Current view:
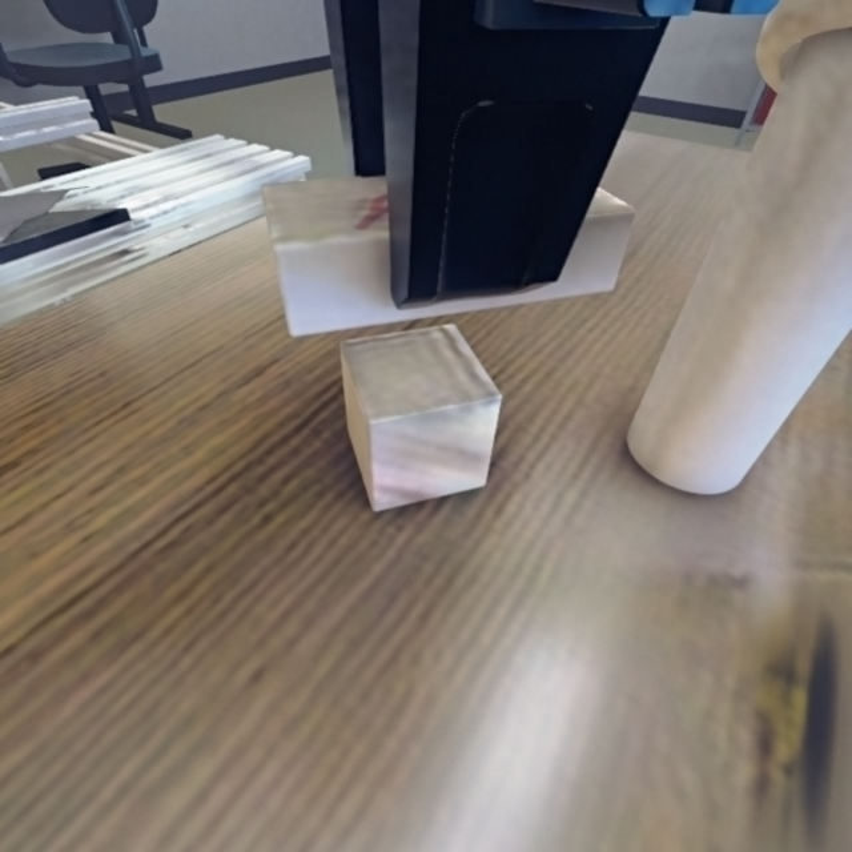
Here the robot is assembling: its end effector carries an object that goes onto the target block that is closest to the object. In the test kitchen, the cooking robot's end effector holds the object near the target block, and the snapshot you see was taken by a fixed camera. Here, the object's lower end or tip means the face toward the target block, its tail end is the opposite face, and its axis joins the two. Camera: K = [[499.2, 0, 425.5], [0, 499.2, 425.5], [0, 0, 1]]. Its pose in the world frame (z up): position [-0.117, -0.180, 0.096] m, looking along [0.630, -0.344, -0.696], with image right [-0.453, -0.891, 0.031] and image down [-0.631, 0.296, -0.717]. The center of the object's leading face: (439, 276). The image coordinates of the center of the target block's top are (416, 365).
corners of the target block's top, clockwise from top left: (337, 339), (455, 321), (504, 395), (366, 422)
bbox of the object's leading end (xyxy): [274, 233, 614, 339]
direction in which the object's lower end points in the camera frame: [-0.02, 0.74, 0.68]
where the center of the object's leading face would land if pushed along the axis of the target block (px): (434, 358)

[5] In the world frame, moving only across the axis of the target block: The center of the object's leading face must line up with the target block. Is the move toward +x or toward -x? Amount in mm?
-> 0.7 mm -x

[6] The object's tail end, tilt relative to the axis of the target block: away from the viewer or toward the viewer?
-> away

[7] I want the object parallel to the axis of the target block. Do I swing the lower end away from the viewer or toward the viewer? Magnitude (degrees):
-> 2° away

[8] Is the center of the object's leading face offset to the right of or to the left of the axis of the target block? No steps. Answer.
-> right

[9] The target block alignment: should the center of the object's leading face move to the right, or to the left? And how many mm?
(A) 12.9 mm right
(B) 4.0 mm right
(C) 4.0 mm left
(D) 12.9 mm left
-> C

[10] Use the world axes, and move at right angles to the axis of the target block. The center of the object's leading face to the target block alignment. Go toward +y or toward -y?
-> +y

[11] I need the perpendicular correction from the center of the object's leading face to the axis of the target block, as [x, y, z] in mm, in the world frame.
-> [-0.7, 4.9, 0.0]

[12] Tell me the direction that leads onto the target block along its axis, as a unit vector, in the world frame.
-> [0.00, 0.00, -1.00]

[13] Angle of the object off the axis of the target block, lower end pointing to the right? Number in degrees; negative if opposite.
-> +1

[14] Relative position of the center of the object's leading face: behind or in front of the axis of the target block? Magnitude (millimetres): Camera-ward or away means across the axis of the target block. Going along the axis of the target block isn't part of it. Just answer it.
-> 3.0 mm behind

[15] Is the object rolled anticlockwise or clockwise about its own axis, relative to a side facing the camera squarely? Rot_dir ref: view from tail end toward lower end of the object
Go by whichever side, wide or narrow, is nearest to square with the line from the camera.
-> anticlockwise
